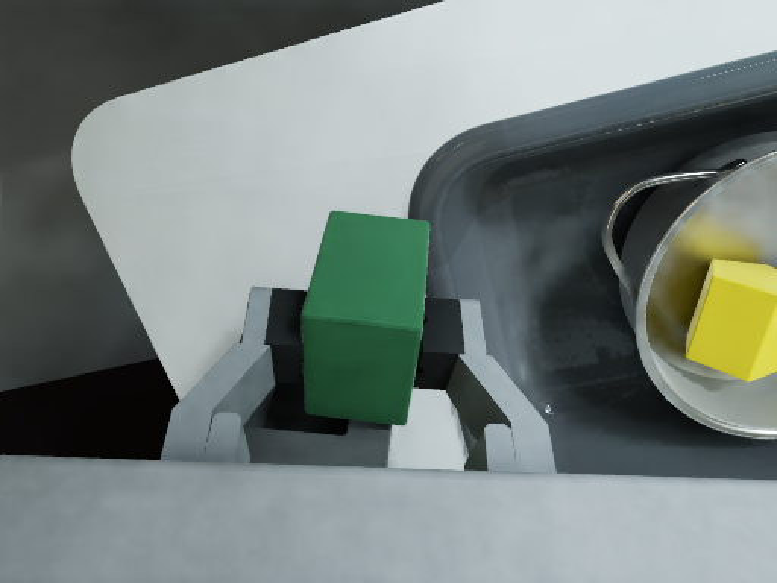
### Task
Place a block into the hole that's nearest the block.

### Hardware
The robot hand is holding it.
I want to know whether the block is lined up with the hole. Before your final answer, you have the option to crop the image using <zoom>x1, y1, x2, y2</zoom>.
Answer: <zoom>140, 70, 580, 510</zoom>
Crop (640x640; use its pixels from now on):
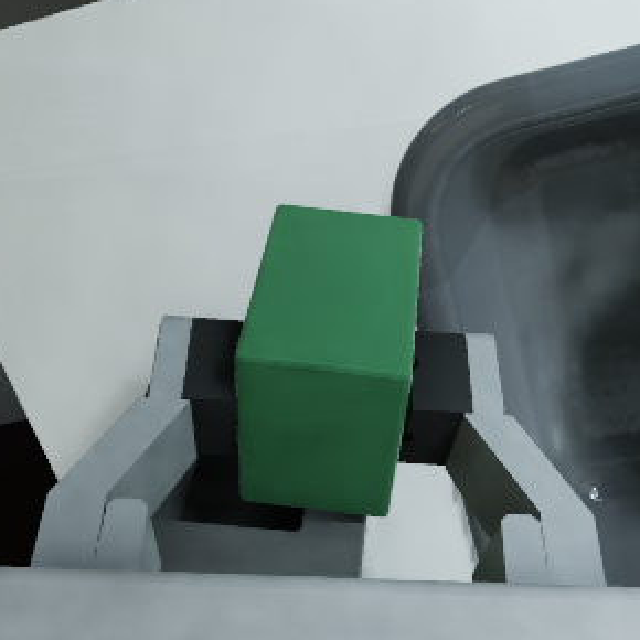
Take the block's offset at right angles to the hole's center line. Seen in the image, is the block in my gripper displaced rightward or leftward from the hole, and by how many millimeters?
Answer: Rightward, 16 mm
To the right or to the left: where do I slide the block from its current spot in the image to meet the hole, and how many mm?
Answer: To the left, 16 mm
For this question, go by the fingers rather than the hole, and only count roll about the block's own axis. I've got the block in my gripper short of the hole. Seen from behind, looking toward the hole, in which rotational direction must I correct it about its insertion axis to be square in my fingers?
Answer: Counter-clockwise
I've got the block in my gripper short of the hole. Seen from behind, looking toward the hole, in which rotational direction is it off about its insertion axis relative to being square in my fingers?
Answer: Clockwise
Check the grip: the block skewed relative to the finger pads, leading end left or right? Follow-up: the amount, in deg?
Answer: 1 degree right
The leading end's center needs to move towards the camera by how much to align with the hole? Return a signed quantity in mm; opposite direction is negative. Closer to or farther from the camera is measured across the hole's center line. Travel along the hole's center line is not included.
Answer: -2
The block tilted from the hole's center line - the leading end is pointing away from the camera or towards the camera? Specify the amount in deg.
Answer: 0 degrees
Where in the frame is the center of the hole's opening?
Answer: [243, 436]
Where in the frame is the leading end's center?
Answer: [326, 427]
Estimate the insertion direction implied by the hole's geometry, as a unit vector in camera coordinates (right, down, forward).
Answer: [-0.02, 0.72, 0.69]
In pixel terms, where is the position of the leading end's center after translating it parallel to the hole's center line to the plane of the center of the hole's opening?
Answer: [327, 439]
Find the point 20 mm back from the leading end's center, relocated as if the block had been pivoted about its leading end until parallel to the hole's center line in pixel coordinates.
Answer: [326, 353]
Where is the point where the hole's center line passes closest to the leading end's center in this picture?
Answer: [242, 424]
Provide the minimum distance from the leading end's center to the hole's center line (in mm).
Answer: 16
